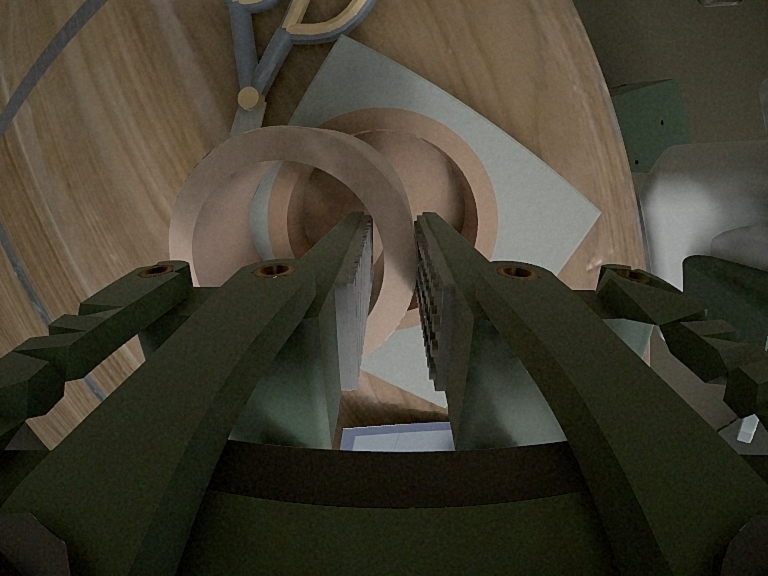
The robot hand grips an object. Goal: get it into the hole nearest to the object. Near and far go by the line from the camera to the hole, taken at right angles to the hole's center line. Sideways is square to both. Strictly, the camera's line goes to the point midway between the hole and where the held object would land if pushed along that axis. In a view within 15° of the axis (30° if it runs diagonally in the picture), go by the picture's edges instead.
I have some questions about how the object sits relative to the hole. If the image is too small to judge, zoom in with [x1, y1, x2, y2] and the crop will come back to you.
[120, 0, 580, 460]
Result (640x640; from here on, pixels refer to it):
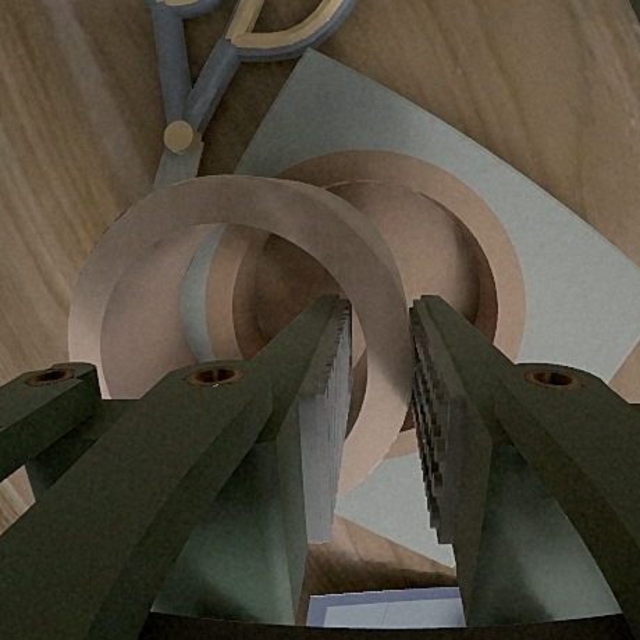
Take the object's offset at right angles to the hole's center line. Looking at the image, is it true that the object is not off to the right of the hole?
Yes
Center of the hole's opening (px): (364, 316)
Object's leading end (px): (272, 311)
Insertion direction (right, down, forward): [0.02, -0.41, 0.91]
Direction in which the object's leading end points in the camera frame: [0.03, -0.40, 0.92]
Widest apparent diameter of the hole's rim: 266 px
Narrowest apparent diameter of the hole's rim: 255 px
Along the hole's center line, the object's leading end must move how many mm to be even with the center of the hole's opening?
Hard to tell when looking along the axis: probably 0 to 10 mm. A look from the side would help.
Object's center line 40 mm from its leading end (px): (236, 353)
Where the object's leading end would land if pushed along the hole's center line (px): (273, 310)
